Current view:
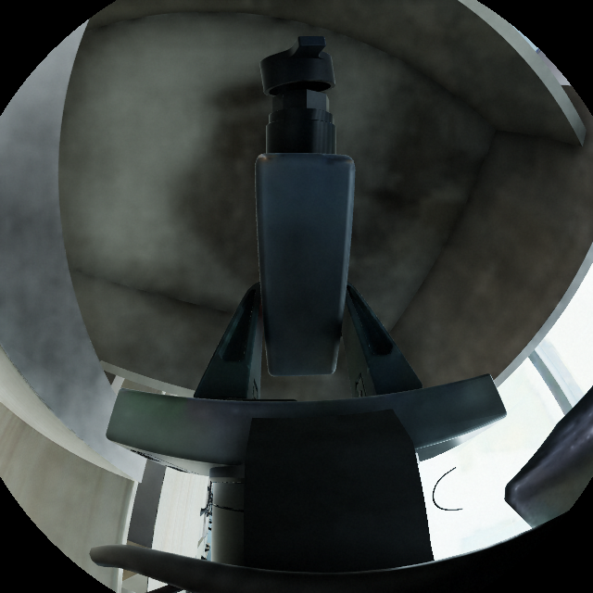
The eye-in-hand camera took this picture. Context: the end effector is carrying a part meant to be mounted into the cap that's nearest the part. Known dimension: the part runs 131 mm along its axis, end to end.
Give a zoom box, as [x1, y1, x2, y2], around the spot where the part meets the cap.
[200, 30, 460, 290]
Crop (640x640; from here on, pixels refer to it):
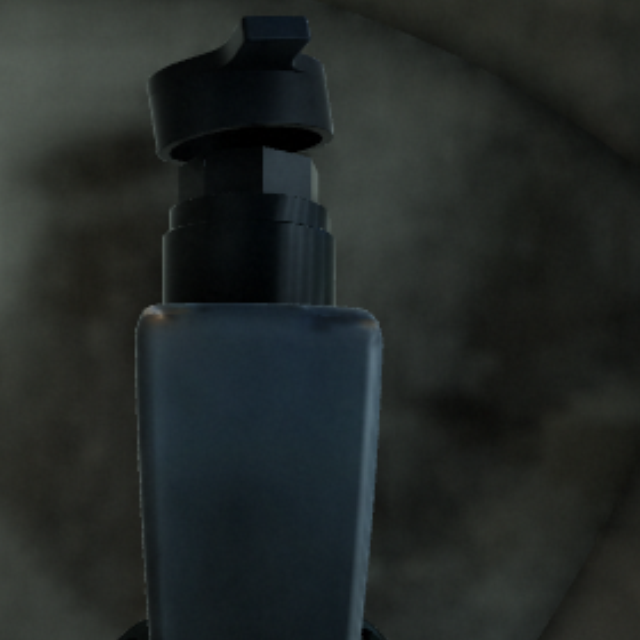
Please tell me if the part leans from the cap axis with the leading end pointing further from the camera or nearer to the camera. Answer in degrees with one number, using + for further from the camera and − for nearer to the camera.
7.4
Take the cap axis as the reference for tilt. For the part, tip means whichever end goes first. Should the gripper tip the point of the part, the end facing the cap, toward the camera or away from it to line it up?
Toward the camera
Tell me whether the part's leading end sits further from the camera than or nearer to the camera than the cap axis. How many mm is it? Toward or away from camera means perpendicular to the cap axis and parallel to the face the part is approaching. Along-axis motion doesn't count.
further, 4.0 mm
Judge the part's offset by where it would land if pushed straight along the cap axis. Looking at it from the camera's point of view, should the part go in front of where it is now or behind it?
front
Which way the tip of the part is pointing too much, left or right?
It points too much to the right.
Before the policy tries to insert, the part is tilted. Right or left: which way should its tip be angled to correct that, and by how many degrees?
Left, 6.9 degrees
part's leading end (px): (249, 168)
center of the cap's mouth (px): (246, 145)
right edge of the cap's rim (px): (323, 139)
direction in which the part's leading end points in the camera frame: [0.00, -0.88, -0.48]
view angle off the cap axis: 76.2°
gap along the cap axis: 3.8 mm
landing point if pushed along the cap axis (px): (247, 150)
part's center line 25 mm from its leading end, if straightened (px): (266, 293)
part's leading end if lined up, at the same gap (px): (248, 164)
